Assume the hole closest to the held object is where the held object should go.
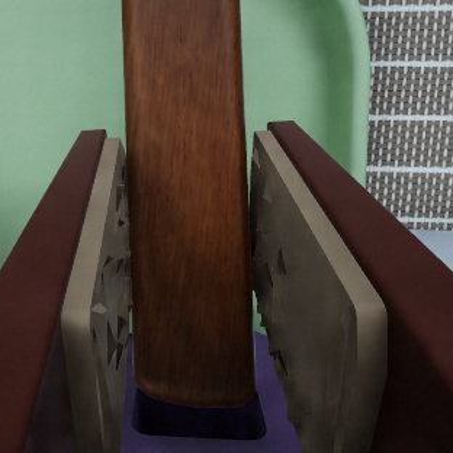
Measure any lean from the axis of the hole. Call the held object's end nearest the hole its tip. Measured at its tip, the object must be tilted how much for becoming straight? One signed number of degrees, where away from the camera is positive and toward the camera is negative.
+1.9°
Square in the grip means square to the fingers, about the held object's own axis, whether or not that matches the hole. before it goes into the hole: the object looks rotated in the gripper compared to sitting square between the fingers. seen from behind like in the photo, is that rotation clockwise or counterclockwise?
clockwise
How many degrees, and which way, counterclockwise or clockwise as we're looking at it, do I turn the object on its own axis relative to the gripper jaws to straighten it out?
12.8 degrees counterclockwise
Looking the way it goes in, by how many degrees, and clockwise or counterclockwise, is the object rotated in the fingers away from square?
It's rotated 12.8° clockwise away from square.
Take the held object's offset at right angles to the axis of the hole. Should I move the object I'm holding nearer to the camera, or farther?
I should move it farther.
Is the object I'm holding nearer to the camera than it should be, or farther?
It's nearer than it should be.
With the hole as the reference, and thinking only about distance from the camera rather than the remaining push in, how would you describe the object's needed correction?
Further from the camera
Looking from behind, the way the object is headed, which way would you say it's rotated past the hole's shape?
Clockwise.
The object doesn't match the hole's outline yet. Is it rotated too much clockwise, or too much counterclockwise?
It's rotated too much clockwise.
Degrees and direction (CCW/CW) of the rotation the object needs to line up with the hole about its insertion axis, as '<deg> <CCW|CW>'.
7.6 CCW
